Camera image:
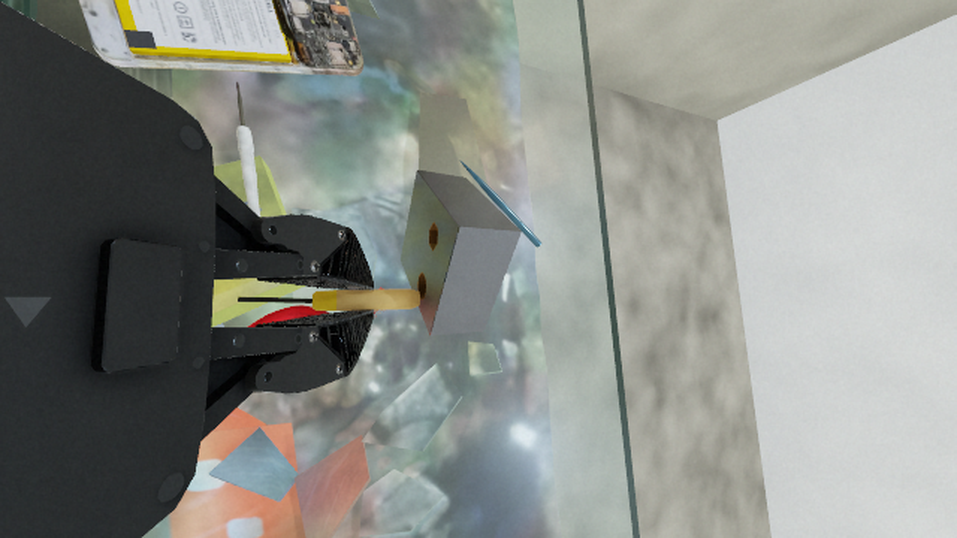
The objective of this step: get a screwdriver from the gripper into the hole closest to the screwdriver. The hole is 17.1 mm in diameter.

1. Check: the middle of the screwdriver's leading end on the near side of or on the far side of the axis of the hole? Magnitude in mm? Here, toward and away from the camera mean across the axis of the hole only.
Unclear from this view: probably between 14.0 mm to the near side and 0.0 mm. A closer look or another angle would help.

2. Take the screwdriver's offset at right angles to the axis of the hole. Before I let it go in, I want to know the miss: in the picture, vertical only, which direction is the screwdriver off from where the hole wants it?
Down

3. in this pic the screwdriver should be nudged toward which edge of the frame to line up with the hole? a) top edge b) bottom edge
a

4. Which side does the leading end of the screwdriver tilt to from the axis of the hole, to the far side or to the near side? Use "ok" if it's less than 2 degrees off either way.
ok
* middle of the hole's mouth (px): (421, 286)
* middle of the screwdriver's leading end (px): (418, 298)
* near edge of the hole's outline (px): (426, 285)
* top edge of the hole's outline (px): (421, 273)
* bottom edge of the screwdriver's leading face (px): (417, 307)
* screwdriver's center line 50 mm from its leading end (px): (335, 300)
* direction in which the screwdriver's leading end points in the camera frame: [0.89, 0.02, 0.46]
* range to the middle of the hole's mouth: 22.1 cm
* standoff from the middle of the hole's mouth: 3.6 mm
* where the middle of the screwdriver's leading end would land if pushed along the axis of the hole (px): (423, 298)
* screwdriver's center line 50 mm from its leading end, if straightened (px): (335, 301)
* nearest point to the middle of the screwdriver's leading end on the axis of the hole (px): (416, 286)
